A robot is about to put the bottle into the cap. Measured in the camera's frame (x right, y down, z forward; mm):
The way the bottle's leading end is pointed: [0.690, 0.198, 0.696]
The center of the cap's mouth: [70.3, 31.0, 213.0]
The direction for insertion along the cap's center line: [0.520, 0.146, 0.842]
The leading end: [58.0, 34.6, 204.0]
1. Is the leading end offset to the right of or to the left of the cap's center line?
left
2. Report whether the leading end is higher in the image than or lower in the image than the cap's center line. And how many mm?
lower, 5 mm
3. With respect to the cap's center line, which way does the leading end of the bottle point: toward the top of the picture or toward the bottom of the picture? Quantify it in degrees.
down, 4°
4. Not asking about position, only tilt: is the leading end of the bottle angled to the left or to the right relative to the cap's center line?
right
